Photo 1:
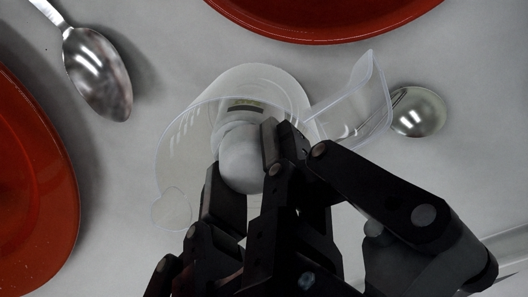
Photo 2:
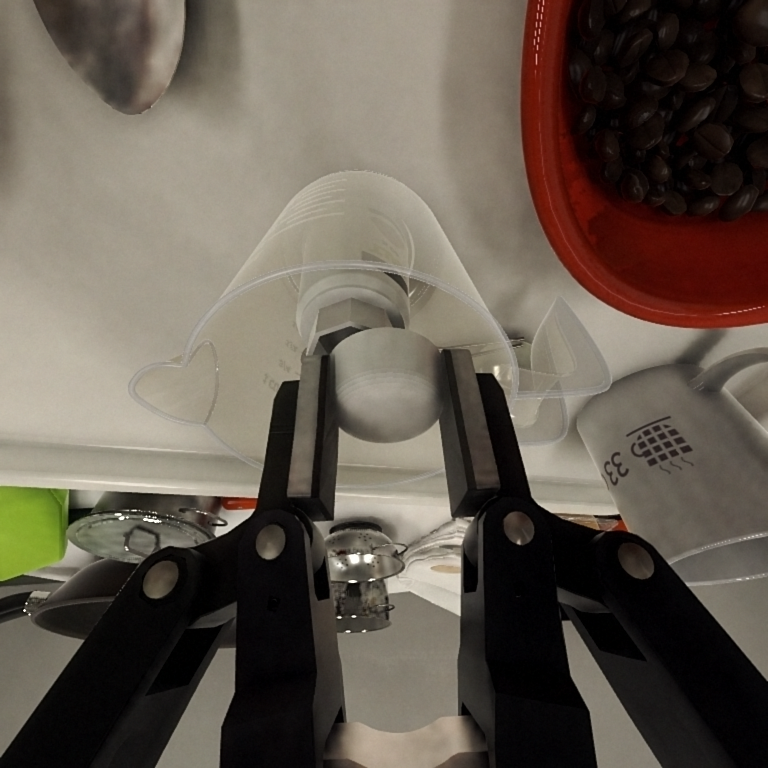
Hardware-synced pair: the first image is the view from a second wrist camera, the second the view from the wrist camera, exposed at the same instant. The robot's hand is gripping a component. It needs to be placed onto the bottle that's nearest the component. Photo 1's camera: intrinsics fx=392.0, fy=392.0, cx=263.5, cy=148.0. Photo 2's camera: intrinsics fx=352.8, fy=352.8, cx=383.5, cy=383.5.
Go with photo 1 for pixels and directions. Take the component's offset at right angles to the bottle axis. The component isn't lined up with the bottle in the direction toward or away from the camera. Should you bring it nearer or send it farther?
Farther
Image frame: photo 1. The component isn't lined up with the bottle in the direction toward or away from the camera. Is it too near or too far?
Too near
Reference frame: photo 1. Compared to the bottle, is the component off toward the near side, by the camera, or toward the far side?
Toward the near side, 7.4 mm.
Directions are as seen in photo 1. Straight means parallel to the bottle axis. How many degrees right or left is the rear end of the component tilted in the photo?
3° right.
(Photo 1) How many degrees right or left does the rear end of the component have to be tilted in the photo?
3° left.
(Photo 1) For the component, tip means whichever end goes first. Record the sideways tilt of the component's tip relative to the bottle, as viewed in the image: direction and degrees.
Left, 3°
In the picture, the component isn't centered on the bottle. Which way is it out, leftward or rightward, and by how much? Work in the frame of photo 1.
Rightward, 5.6 mm
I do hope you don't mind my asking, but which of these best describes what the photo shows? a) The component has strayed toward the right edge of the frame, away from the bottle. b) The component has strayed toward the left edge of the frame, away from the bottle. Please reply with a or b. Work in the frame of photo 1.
a
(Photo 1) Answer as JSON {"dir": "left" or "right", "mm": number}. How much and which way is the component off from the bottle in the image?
{"dir": "right", "mm": 5.6}
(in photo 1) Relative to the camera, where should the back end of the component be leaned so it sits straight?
Toward the camera
